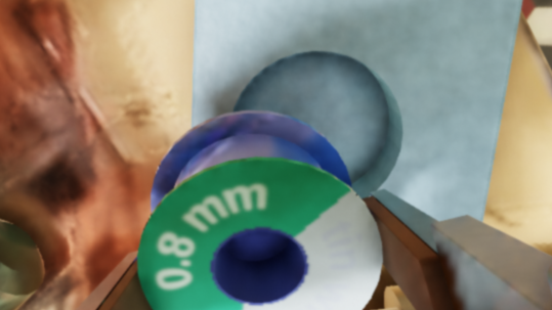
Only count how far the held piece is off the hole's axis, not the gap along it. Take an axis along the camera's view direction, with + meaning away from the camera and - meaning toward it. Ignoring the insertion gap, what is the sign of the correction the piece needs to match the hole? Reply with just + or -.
-
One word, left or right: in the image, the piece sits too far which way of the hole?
left
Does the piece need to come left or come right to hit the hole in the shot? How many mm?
Right, 23.1 mm
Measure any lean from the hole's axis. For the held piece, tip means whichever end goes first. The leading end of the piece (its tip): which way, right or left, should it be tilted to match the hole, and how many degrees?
Right, 2.9°
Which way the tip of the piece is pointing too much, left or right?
It points too much to the left.
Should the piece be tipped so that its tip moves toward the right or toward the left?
Its tip should move toward the right.
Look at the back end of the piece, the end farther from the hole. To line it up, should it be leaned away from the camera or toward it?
Toward it
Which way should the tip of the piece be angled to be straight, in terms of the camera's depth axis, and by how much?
Away from the camera, 9.7°
